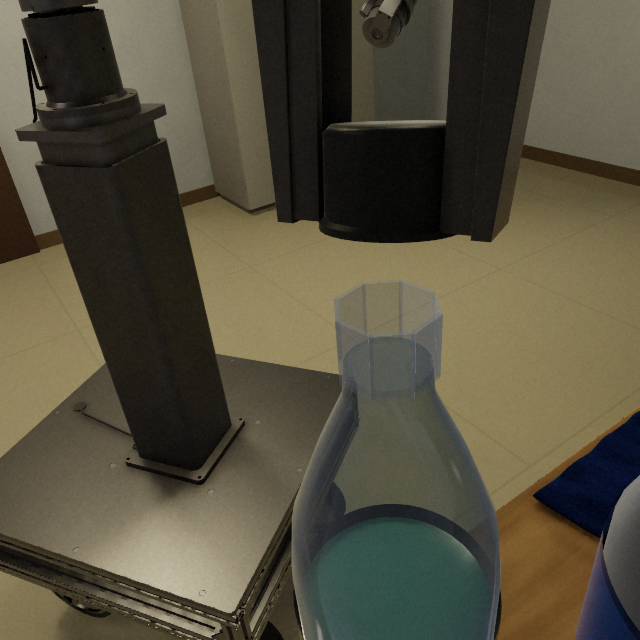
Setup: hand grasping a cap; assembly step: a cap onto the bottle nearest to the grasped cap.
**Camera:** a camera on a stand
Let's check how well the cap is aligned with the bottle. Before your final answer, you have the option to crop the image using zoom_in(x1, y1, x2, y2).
zoom_in(230, 100, 580, 450)
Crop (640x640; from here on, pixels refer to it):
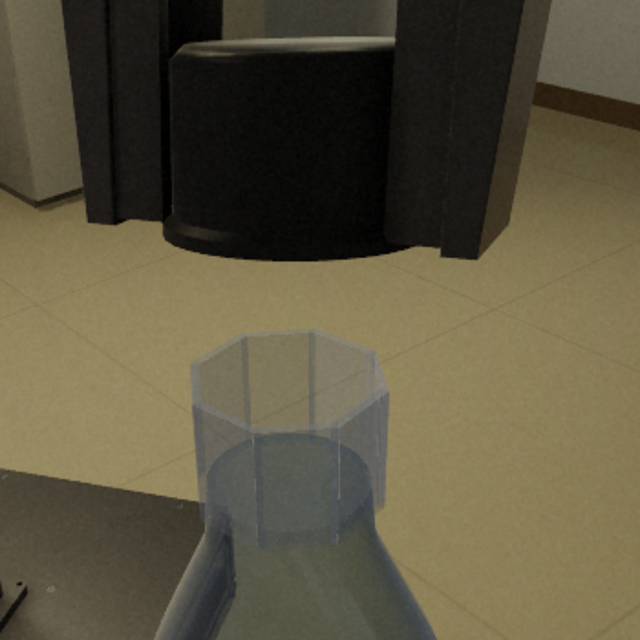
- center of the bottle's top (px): (286, 375)
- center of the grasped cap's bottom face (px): (293, 231)
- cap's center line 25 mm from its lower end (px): (297, 49)
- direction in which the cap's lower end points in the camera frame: [0.03, 0.94, 0.35]
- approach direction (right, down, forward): [0.09, 0.84, 0.53]
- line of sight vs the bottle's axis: 59°
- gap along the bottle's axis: 22.1 mm
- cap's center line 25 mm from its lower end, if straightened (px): (289, 55)
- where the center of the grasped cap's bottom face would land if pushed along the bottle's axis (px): (297, 362)
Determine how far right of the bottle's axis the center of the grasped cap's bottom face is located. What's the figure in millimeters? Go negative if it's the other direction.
1.6
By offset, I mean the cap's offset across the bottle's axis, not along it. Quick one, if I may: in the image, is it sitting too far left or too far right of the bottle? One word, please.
right
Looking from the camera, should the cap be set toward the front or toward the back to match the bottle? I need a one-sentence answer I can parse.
It should be set toward the front.
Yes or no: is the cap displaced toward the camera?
No
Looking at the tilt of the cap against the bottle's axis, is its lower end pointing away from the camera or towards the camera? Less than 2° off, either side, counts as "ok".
towards
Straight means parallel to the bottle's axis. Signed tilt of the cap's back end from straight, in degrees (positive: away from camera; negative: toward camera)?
+12°
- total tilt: 12°
